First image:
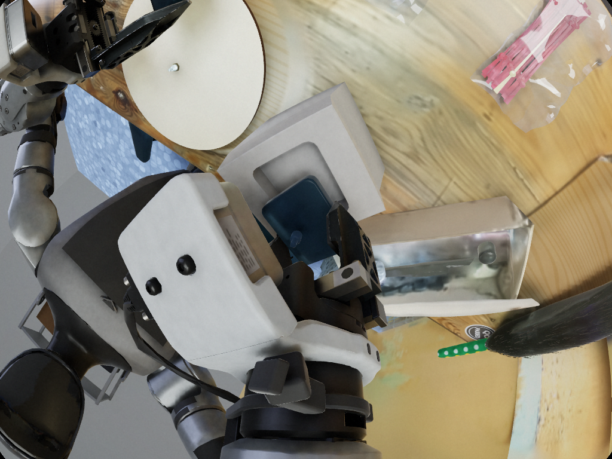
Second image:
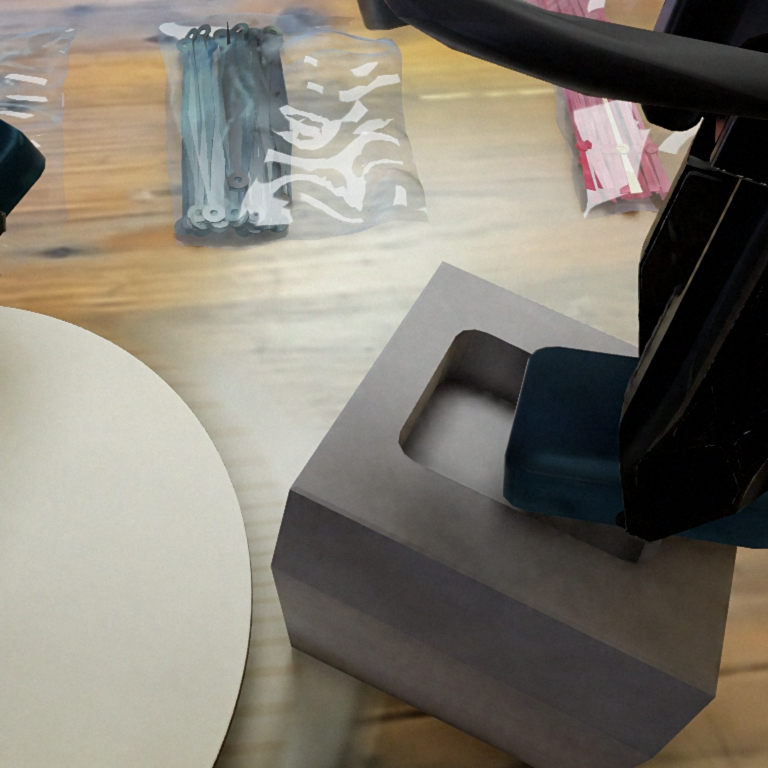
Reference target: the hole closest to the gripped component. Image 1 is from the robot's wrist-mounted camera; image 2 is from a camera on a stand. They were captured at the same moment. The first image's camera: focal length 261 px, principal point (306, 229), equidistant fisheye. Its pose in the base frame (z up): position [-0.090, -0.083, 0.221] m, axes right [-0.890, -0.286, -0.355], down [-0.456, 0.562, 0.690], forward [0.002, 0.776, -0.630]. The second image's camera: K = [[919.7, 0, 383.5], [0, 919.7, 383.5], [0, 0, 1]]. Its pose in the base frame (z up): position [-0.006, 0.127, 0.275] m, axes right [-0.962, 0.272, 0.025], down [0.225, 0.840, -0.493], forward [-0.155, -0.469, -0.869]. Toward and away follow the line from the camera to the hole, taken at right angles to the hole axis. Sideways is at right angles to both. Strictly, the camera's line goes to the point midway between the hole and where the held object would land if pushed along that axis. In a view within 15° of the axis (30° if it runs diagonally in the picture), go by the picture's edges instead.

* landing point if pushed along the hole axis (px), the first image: (310, 212)
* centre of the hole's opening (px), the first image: (303, 190)
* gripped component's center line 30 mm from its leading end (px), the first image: (303, 240)
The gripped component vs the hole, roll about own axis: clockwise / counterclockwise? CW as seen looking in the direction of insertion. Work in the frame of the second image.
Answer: counterclockwise
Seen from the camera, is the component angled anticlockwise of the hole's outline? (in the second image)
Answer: Yes
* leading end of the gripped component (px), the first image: (310, 221)
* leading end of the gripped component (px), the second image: (651, 457)
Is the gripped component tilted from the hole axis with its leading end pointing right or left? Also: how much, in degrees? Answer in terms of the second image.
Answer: right, 16 degrees
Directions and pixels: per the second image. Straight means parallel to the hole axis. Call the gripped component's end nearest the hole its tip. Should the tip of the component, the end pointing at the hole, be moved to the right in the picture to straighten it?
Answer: No
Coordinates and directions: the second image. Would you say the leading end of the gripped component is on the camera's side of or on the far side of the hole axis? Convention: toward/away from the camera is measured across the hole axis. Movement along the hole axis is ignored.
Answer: camera's side
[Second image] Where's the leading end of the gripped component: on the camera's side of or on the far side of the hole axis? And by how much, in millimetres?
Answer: camera's side, 2.2 mm
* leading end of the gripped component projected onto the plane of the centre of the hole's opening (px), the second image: (630, 489)
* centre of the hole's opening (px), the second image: (555, 438)
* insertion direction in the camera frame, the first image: [0.05, -0.66, 0.75]
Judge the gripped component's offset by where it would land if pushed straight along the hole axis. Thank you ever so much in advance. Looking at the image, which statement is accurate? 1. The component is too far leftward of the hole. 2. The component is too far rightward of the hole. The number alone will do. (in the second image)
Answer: 2
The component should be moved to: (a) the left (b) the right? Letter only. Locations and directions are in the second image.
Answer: a
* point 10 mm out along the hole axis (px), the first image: (302, 198)
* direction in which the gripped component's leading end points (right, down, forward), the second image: [0.02, 0.80, 0.60]
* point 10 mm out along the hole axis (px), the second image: (571, 409)
